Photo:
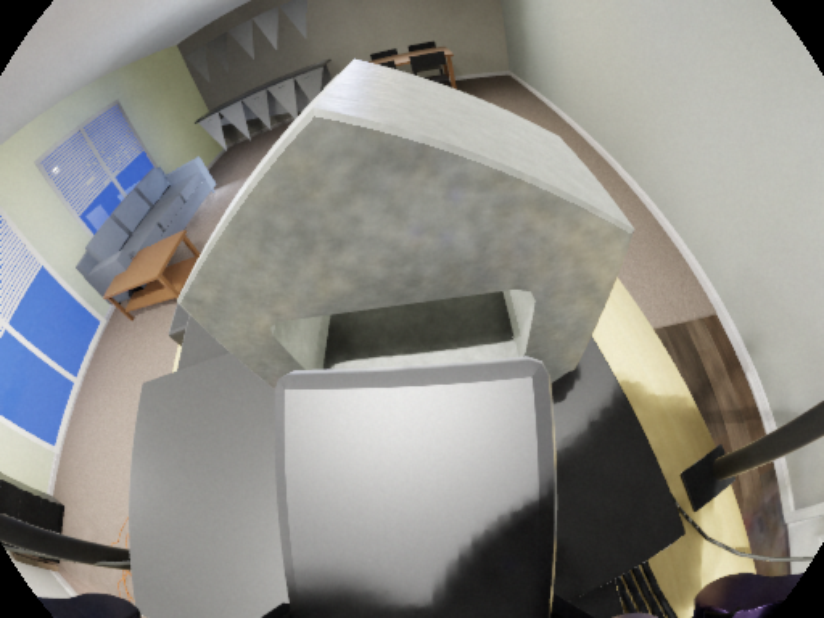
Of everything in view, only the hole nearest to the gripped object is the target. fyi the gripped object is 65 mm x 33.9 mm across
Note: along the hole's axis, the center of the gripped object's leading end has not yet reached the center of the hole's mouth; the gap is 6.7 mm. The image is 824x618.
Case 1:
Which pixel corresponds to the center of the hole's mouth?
(405, 346)

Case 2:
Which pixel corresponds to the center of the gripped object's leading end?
(412, 372)

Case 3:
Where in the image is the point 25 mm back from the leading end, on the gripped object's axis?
(415, 468)

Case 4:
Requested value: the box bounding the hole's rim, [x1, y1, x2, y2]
[262, 286, 537, 383]

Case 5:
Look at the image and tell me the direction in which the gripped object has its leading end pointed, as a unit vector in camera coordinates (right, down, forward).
[-0.04, -0.95, 0.31]

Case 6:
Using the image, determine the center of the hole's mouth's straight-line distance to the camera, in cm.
8.7 cm

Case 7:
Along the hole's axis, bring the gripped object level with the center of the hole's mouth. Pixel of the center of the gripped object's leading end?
(411, 350)

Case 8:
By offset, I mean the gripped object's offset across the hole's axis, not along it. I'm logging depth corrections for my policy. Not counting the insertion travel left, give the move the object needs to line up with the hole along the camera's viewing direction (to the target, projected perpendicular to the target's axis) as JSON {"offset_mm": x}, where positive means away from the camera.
{"offset_mm": -2}

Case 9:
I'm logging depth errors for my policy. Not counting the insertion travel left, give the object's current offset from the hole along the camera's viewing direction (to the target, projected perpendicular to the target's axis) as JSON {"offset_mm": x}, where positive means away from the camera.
{"offset_mm": 2}

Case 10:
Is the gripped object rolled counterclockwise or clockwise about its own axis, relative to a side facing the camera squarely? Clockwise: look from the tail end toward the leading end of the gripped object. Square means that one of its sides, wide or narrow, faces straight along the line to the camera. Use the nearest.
Counterclockwise

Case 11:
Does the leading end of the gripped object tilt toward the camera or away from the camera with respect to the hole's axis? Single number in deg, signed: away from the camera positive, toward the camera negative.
-19

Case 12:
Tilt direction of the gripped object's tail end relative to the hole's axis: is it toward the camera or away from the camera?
Away

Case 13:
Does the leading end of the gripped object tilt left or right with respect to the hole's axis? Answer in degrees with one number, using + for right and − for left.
-1

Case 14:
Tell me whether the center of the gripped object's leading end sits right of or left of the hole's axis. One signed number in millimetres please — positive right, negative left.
2

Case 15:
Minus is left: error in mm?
2 mm
